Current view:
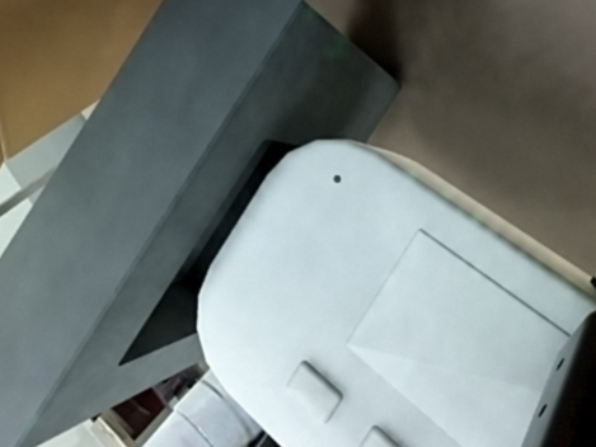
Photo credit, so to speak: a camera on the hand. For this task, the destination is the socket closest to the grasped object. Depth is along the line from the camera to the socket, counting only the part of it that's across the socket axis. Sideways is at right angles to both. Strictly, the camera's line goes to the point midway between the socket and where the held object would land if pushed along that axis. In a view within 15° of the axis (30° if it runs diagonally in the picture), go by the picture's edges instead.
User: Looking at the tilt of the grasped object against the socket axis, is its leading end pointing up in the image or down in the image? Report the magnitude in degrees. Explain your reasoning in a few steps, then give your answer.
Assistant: Leading end at (279, 215)
50 mm back along its center line: (422, 328)
If it were straight, that would be at (420, 331)
The difference has a component of 2.7 px up in the image
At about 3.83 px/mm, that's 2.7 / 3.83 = 0.7 mm
Its rear end leans asin(0.7 / 50) = 1° that way, so its leading end points down in the image
Final answer: 1° down

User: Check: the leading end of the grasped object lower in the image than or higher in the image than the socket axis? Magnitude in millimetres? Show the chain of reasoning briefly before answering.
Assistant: Leading end at (279, 215), socket at (240, 244)
Gap along the axis ≈ 5.2 mm
Pushed straight in, it lands at (266, 204)
Its miss has a component of 46.8 px up in the image
Scale that way ≈ 3.34 px/mm
Offset = 46.8 / 3.34 = 14.0 mm
Final answer: 14.0 mm higher

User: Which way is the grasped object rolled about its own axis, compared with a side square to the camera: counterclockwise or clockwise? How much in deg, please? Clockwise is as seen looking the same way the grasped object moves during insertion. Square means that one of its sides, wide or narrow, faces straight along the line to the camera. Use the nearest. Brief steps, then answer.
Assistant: Across its leading end, its midline runs from (242, 274) to (317, 155)
Square to the camera, that would run from (235, 275) to (321, 158)
So it's rolled about 15° counterclockwise
Final answer: 15° counterclockwise

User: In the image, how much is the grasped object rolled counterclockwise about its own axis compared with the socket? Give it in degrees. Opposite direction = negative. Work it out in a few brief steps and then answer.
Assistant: Across its leading end, its midline runs from (242, 274) to (317, 155)
Matched to the socket, that would run from (242, 274) to (317, 155)
So it's rolled about 0°
Final answer: 0
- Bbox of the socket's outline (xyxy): [115, 138, 333, 368]
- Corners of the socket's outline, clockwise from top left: (263, 138), (333, 152), (224, 321), (115, 368)
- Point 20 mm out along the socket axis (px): (290, 287)
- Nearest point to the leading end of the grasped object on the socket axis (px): (253, 255)
